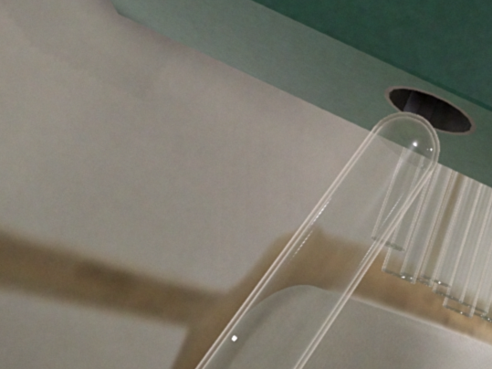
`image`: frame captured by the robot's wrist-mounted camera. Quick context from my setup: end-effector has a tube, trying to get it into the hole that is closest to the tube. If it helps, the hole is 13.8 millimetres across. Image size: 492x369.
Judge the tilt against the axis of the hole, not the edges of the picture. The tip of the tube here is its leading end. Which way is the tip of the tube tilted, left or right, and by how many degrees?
Right, 12 degrees
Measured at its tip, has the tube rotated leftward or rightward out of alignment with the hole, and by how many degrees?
Rightward, 12°
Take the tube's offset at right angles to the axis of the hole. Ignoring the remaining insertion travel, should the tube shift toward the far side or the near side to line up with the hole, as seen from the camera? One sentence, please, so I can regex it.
It should shift toward the near side.
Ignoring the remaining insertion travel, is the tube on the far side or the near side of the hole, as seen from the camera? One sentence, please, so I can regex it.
It is on the far side.
